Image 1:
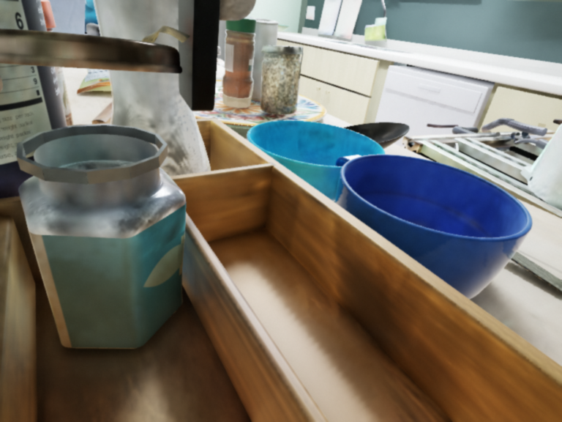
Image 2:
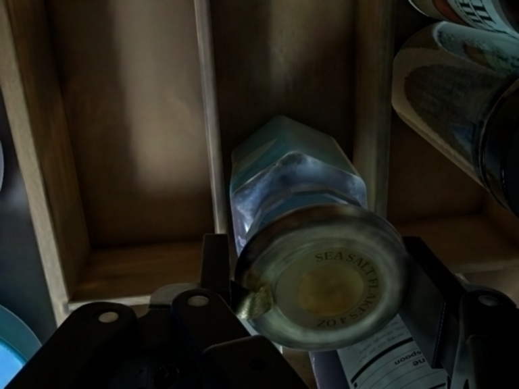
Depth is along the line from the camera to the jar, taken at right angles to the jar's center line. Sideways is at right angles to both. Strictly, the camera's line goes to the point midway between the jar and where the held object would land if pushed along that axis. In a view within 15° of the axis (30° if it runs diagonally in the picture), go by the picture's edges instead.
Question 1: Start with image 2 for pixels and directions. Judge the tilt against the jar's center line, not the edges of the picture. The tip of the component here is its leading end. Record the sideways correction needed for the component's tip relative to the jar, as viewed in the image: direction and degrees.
Left, 4°
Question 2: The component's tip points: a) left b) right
b
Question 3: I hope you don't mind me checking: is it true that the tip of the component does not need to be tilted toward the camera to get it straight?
Yes
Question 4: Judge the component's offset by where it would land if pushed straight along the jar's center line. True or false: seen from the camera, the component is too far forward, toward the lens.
True
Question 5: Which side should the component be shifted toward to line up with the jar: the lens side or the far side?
the far side
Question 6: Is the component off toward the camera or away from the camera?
toward the camera
